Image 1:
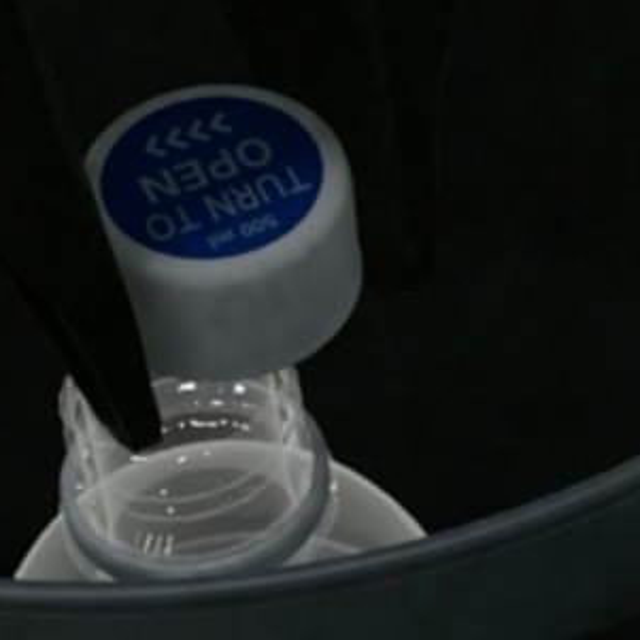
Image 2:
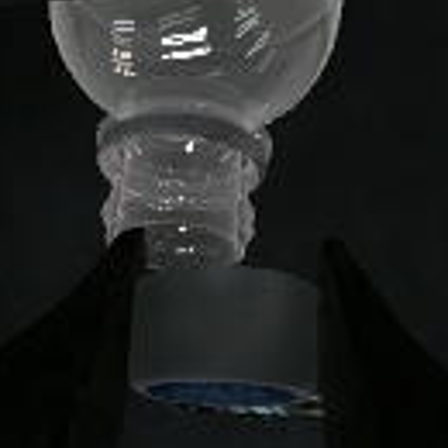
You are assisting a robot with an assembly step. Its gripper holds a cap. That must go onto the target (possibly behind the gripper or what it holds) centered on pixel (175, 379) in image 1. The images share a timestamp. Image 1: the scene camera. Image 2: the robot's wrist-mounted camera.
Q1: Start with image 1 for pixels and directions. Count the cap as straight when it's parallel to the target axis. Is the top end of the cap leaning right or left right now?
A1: Right
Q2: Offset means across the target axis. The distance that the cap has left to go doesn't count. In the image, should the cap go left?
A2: Yes
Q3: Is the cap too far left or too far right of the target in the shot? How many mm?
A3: Right, 7.4 mm
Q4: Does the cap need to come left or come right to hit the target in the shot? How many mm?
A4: Left, 7.4 mm
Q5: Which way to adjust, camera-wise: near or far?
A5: Near.
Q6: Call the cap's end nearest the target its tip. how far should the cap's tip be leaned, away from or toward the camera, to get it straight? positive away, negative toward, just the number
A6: -4°
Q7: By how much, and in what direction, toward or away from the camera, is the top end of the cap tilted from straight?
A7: 4° toward the camera
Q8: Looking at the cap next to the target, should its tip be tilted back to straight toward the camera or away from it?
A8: Its tip should be tilted back toward the camera.
